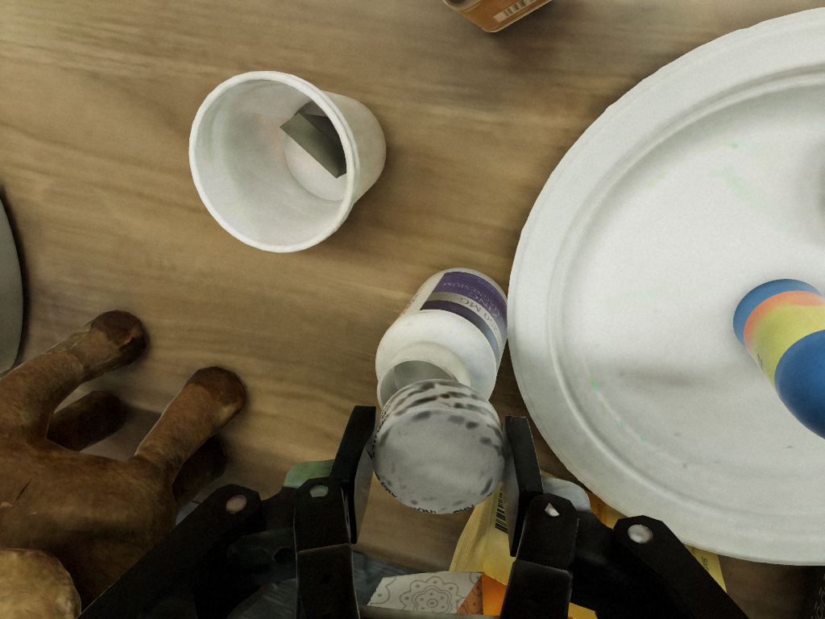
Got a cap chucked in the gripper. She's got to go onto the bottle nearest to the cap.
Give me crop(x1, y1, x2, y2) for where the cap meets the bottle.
crop(310, 240, 590, 520)
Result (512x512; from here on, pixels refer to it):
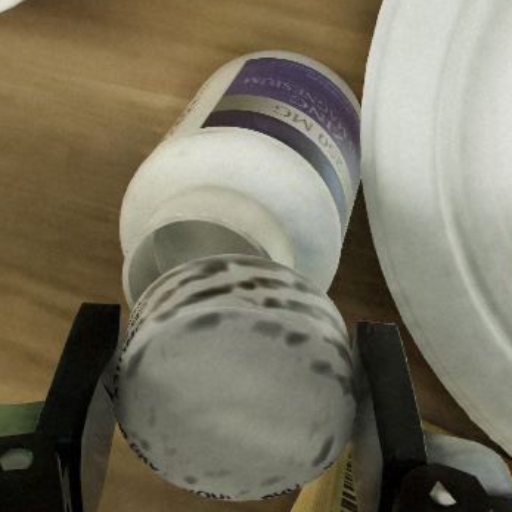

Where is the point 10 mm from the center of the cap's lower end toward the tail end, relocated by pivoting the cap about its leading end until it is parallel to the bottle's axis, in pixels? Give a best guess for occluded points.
(224, 379)

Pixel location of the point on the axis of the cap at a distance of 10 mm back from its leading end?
(234, 381)

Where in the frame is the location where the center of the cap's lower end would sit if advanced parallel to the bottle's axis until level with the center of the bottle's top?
(251, 310)

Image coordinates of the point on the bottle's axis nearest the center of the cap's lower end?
(184, 324)

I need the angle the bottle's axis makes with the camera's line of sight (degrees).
32.8 degrees

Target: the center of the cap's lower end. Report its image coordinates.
(237, 346)

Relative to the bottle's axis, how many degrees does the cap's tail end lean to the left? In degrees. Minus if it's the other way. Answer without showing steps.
-9.7

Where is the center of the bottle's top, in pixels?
(201, 289)

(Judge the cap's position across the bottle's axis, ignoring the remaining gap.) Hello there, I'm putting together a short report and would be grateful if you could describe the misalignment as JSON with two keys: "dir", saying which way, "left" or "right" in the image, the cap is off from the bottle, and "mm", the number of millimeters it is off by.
{"dir": "right", "mm": 9.9}

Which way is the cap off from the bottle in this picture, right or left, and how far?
Right, 9.9 mm

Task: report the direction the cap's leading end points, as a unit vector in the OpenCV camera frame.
[0.09, -0.38, 0.92]
